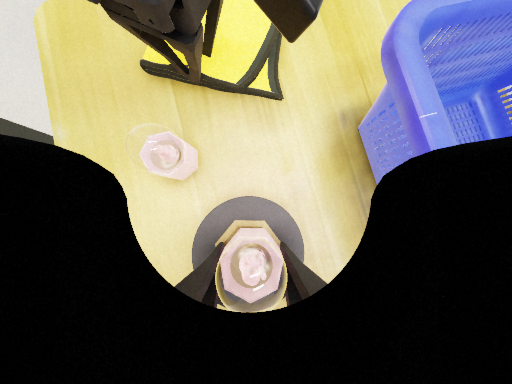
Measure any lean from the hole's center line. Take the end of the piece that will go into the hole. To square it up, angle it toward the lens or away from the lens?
Toward the lens
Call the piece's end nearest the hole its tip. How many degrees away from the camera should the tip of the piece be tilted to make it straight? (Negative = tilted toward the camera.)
-4°
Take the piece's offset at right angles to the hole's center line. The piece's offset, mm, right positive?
2.7 mm
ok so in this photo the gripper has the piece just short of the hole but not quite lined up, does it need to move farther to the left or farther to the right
farther to the left
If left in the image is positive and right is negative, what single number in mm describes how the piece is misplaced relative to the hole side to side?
-2.7 mm
